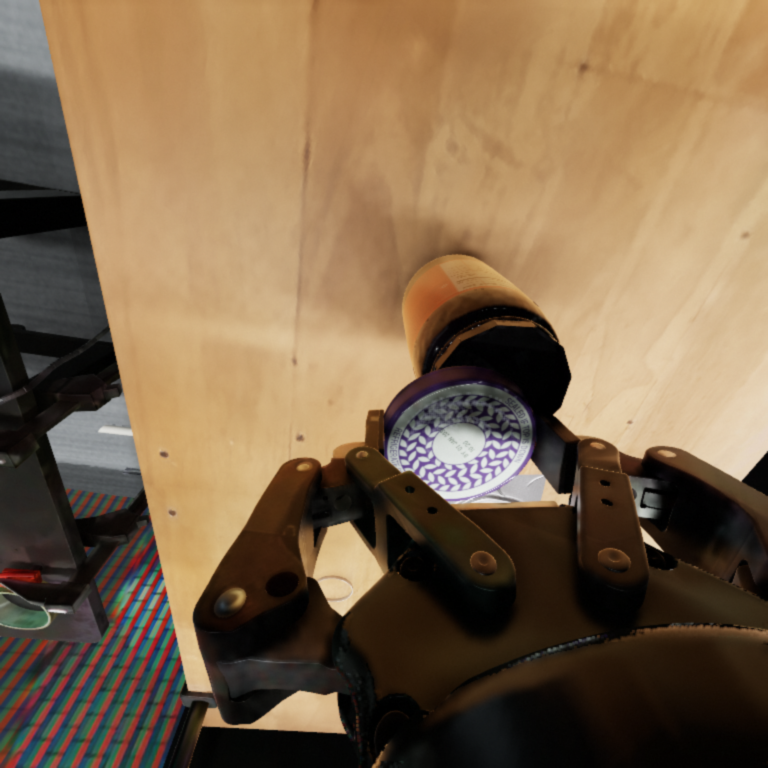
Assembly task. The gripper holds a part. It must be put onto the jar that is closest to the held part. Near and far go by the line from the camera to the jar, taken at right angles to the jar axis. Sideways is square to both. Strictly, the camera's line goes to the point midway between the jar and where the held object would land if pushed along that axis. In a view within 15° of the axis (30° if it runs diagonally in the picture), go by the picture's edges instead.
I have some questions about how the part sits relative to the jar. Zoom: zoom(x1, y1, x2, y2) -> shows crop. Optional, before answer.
zoom(280, 270, 620, 610)
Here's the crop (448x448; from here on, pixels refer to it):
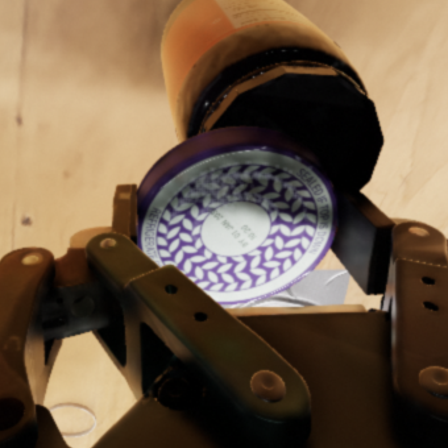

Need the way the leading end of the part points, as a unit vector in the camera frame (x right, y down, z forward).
[-0.03, -0.49, 0.87]

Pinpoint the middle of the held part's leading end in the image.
(230, 214)

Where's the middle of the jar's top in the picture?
(291, 157)

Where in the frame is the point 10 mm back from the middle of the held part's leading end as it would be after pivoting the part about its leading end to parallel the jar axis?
(236, 232)

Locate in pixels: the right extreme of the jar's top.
(381, 121)

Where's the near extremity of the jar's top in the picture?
(262, 81)

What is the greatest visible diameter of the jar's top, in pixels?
186 px

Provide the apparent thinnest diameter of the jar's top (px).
147 px

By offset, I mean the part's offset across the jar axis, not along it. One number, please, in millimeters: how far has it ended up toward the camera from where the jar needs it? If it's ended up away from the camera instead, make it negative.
-7.5 mm

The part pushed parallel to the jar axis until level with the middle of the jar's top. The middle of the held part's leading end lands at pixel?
(226, 202)

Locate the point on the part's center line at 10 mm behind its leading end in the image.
(236, 232)

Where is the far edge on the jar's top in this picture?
(315, 221)
